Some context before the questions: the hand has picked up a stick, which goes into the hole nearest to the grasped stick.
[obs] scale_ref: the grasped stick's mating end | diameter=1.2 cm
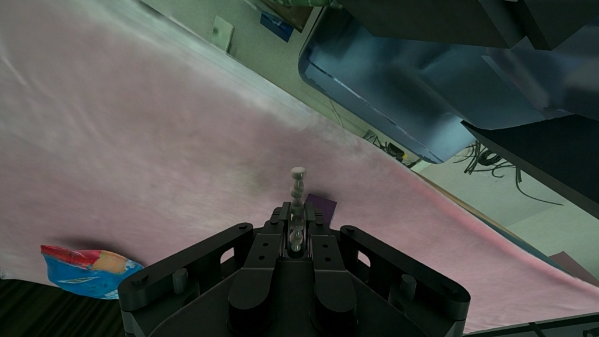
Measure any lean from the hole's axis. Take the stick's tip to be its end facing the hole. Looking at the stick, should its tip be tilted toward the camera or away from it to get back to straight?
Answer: away
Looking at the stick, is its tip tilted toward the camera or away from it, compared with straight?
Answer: toward
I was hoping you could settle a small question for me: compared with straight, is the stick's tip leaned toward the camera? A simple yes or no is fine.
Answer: Yes
